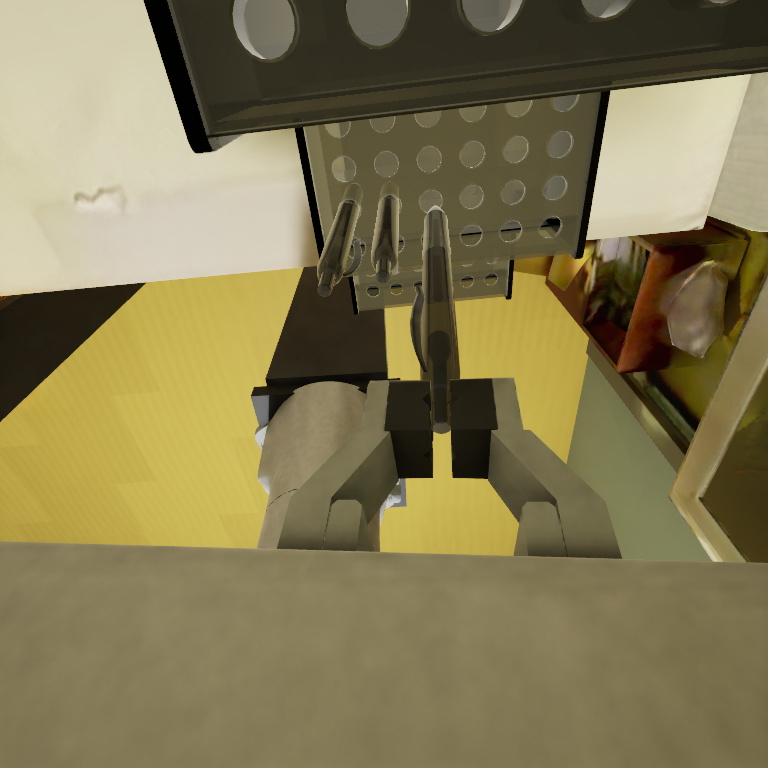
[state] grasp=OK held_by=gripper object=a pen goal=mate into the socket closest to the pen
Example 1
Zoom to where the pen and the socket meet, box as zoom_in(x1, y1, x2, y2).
zoom_in(370, 170, 470, 270)
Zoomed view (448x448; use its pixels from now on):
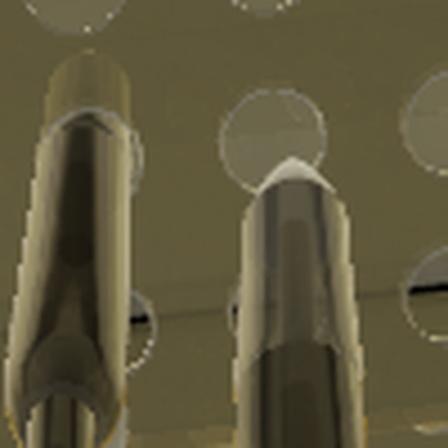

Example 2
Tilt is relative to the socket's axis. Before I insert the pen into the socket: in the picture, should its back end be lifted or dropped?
Lifted

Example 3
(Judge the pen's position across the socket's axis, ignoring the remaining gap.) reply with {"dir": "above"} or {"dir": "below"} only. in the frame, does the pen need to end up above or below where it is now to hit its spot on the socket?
{"dir": "below"}

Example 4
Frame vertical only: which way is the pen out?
Toward the top

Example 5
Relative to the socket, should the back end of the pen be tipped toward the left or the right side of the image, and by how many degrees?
Toward the right side, 6 degrees

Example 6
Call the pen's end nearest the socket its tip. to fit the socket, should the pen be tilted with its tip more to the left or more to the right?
left
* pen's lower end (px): (293, 174)
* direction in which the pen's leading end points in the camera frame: [0.08, -0.64, 0.76]
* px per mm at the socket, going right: 9.0

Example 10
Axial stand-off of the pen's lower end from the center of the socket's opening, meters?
Unclear from nearly end-on: roughly 0.0030 to 0.0290 m. A look from the side would help.
